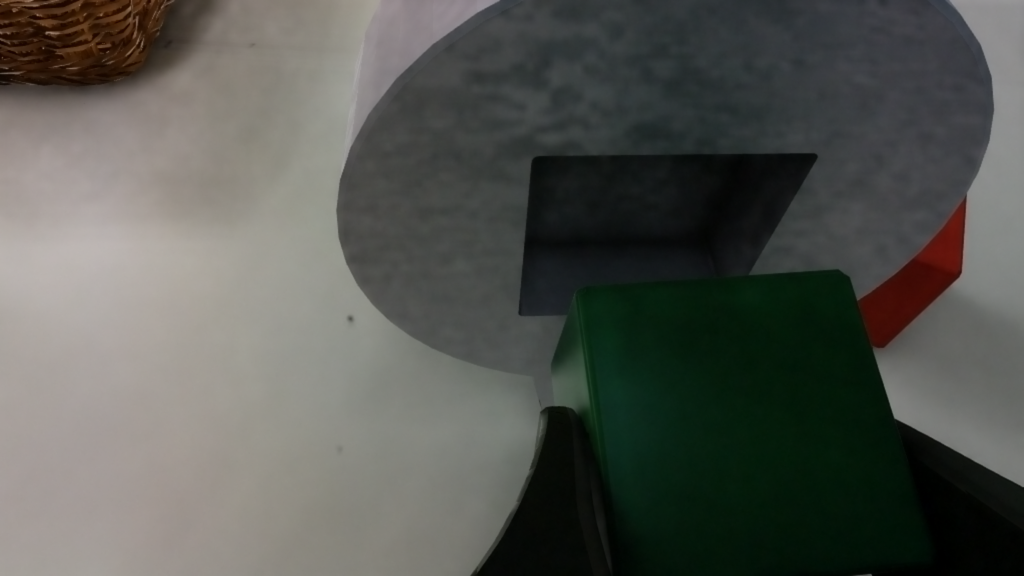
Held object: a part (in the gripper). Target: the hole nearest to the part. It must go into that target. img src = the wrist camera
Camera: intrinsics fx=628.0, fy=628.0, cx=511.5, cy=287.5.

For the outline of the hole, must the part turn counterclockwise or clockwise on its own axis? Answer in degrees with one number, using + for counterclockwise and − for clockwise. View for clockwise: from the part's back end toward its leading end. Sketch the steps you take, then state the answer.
Across its leading end, its midline runs from (559, 330) to (788, 313)
Matched to the hole, that would run from (560, 329) to (787, 314)
So it's rolled about 1° counterclockwise
Final answer: -1

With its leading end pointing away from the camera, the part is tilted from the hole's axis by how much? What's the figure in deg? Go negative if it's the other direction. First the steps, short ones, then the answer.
If it were straight, the part would be seen about 61° from end-on
It's seen about 73° from end-on
Its back end leans 73 - 61 = 12° farther from the camera, so its leading end points closer to the camera
Final answer: -12

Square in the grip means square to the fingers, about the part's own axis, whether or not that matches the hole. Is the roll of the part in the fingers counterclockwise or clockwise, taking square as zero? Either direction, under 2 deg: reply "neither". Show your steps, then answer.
Across its leading end, its midline runs from (559, 330) to (788, 313)
Square in the fingers, that would run from (560, 329) to (787, 314)
So it's rolled about 1° counterclockwise
Final answer: neither

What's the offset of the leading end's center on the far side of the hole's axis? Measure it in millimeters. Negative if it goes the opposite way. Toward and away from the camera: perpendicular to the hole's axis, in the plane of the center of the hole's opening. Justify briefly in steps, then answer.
Leading end at (675, 322), hole at (646, 247)
Gap along the axis ≈ 13.5 mm
Pushed straight in, it lands at (663, 270)
Its miss has a component of 26.8 px farther from the camera
Scale that way ≈ 2.64 px/mm
Offset = 26.8 / 2.64 = 10.2 mm
Final answer: 10.2

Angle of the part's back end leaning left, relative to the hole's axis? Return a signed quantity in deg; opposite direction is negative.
2

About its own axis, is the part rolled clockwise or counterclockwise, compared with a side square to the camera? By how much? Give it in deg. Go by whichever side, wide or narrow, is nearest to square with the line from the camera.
clockwise, 19 deg

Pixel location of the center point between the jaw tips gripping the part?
(708, 451)

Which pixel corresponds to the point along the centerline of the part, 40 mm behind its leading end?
(714, 522)

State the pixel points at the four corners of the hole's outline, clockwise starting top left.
(531, 156), (820, 153), (727, 310), (518, 316)

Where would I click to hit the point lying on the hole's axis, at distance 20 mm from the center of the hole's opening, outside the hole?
(664, 327)

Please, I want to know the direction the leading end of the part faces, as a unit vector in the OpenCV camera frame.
[-0.09, -0.92, 0.38]

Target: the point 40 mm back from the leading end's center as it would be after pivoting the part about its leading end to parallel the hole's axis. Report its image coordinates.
(721, 515)
